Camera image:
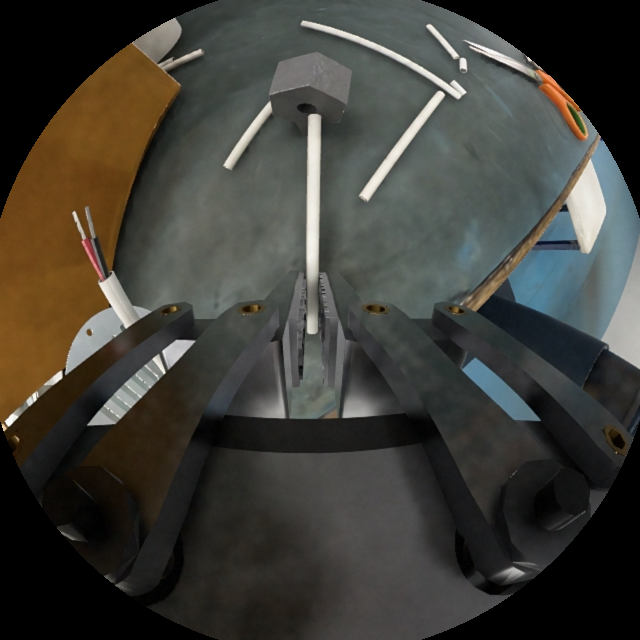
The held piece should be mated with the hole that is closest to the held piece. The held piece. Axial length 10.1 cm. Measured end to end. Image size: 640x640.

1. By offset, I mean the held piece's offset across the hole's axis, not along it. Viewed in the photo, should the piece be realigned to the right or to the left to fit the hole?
Left
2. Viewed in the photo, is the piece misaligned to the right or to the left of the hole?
Right
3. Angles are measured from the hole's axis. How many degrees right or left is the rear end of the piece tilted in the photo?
7.8° right.
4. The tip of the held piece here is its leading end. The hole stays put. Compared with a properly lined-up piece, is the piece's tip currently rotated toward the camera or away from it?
The tip is rotated 6.5° toward the camera.
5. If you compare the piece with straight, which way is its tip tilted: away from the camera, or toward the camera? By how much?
Toward the camera, 6.5 degrees
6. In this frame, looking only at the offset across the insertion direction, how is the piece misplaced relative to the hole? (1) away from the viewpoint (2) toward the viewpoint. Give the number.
1
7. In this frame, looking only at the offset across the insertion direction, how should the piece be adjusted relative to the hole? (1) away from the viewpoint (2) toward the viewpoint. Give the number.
2
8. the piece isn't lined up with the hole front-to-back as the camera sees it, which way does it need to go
forward, toward the camera
